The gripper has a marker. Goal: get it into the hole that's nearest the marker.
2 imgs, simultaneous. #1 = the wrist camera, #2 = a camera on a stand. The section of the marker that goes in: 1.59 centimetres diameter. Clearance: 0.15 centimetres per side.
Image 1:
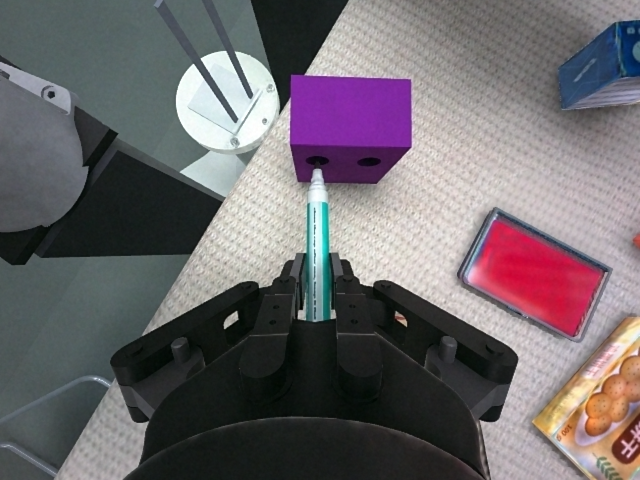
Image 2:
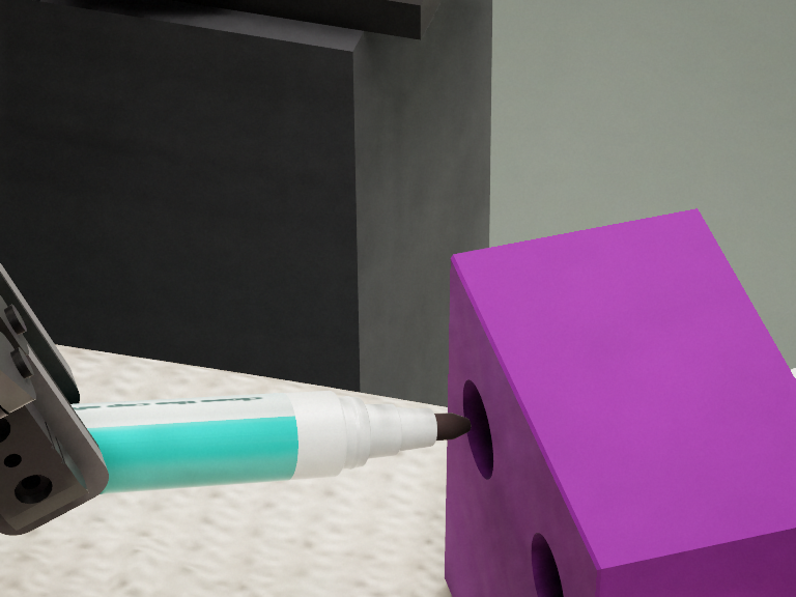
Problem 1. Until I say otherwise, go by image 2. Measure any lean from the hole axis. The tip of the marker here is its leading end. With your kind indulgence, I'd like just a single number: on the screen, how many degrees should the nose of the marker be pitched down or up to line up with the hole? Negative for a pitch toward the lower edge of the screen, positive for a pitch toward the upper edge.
+7°
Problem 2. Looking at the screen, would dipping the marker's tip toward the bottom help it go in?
No
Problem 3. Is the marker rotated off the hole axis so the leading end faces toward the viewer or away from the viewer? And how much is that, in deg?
8° away
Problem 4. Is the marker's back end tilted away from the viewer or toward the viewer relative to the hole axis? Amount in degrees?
8° toward
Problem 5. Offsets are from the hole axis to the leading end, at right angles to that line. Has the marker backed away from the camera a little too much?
No
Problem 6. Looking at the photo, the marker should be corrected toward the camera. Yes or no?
No
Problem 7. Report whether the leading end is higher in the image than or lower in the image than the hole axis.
Higher
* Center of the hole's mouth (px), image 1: (317, 160)
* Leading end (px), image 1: (317, 162)
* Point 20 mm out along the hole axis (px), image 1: (316, 185)
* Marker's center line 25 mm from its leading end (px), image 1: (317, 191)
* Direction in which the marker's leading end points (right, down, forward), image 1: [-0.01, -0.97, 0.24]
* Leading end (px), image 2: (469, 424)
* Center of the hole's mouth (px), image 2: (477, 429)
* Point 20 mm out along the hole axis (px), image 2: (374, 450)
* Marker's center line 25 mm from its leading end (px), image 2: (342, 433)
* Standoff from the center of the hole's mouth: 1.7 mm
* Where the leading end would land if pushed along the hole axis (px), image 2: (478, 423)
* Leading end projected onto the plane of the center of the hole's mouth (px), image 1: (317, 160)
